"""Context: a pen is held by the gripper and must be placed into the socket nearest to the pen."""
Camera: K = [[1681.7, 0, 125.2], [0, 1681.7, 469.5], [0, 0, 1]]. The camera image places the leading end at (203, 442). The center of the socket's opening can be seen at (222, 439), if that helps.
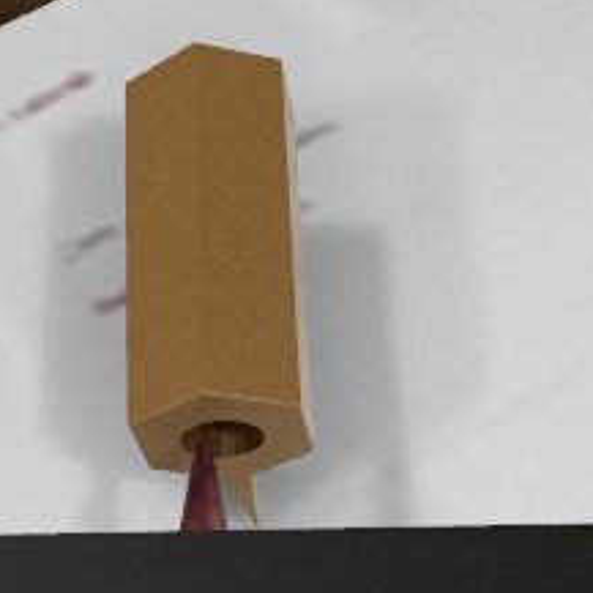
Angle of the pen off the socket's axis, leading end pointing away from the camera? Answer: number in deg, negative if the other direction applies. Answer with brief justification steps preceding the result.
Leading end at (203, 442)
10 mm back along its center line: (203, 514)
If it were straight, that would be at (205, 518)
The difference has a component of 2.9 px towards the camera
At about 3.49 px/mm, that's 2.9 / 3.49 = 0.8 mm
Its rear end leans asin(0.8 / 10) = 5° that way, so its leading end points away from the camera
=> 5
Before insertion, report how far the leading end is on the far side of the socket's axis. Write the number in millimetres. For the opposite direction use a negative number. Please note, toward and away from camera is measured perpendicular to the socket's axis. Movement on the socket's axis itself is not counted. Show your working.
Leading end at (203, 442), socket at (222, 439)
Gap along the axis ≈ 2.5 mm
Pushed straight in, it lands at (202, 423)
Its miss has a component of 16.4 px towards the camera
Scale that way ≈ 3.73 px/mm
Offset = 16.4 / 3.73 = 4.4 mm
=> -4.4
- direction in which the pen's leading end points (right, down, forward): [0.02, -0.86, 0.51]
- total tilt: 5°
